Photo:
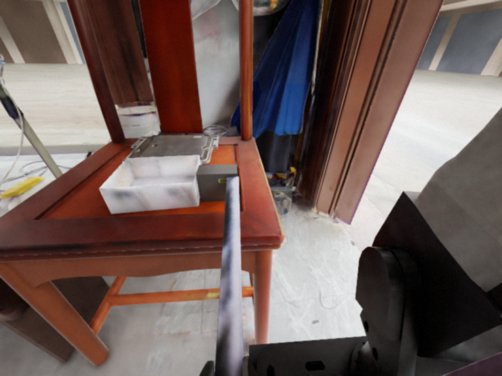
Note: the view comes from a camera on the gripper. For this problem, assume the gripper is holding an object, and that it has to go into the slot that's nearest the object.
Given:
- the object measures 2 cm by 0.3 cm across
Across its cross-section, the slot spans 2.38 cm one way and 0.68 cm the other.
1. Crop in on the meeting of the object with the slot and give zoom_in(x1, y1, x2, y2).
zoom_in(170, 150, 270, 250)
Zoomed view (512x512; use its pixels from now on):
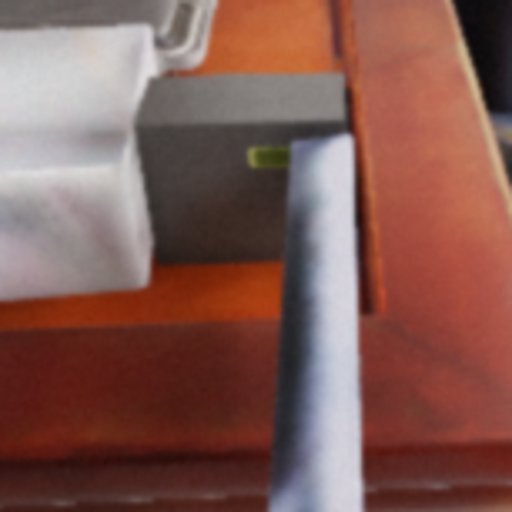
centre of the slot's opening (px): [289, 157]
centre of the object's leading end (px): [321, 142]
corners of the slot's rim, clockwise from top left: [252, 149], [325, 147], [326, 164], [253, 166]
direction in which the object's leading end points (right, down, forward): [-0.06, -0.59, 0.81]
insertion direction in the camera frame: [-0.06, -0.56, 0.83]
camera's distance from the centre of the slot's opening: 34.2 cm
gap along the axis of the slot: 3 mm
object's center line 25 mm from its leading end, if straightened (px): [320, 185]
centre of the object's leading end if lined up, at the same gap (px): [289, 162]
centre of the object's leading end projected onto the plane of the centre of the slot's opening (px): [321, 136]
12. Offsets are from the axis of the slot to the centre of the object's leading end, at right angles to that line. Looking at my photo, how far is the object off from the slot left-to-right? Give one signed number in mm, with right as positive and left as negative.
+10 mm
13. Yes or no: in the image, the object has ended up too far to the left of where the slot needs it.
No
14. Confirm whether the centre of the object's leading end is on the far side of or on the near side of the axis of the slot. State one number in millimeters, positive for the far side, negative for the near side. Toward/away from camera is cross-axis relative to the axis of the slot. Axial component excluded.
-8
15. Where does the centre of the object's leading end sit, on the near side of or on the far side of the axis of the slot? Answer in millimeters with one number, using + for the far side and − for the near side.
-8
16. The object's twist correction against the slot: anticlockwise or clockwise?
The twist correction is clockwise.
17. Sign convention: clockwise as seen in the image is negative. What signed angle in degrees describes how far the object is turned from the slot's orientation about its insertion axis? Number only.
7.1
